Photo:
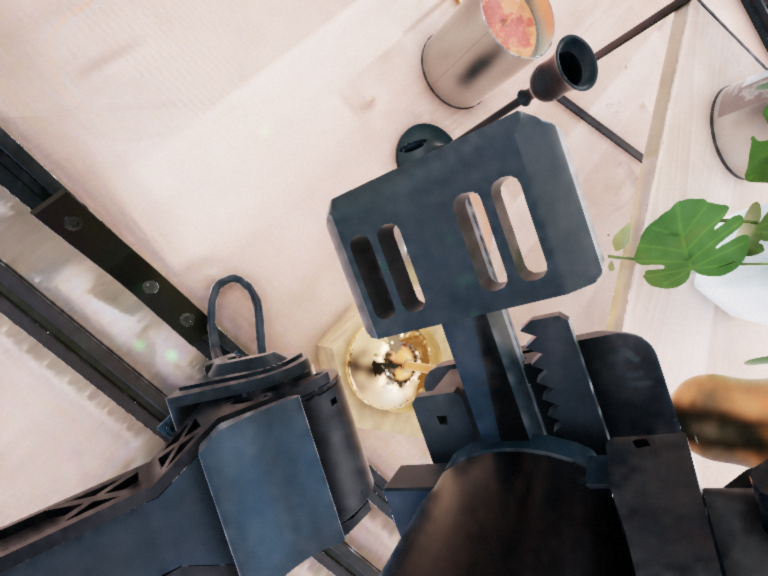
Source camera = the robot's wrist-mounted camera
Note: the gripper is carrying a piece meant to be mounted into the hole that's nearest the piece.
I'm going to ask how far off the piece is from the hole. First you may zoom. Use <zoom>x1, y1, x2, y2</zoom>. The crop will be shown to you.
<zoom>290, 260, 470, 440</zoom>
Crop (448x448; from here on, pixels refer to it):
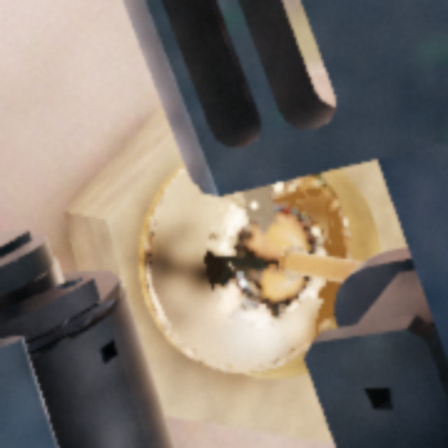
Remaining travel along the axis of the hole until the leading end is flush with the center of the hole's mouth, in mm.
0.8 mm
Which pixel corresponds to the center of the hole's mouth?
x=283, y=262
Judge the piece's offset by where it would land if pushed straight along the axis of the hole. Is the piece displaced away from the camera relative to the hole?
No
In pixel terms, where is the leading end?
x=246, y=254
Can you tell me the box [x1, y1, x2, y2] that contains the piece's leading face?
[138, 140, 345, 371]
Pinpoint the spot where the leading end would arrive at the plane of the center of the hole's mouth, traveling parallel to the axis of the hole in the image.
x=244, y=254
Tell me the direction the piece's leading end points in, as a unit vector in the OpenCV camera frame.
[-0.41, 0.08, 0.91]
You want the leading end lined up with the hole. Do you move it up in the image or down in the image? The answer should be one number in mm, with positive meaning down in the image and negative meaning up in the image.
0.2
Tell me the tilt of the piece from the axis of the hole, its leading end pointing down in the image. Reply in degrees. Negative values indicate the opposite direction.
1
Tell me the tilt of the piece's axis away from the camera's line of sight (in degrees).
25
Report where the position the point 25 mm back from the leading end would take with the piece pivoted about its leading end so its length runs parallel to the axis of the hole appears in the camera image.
x=284, y=262
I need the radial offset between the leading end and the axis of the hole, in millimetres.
13.1
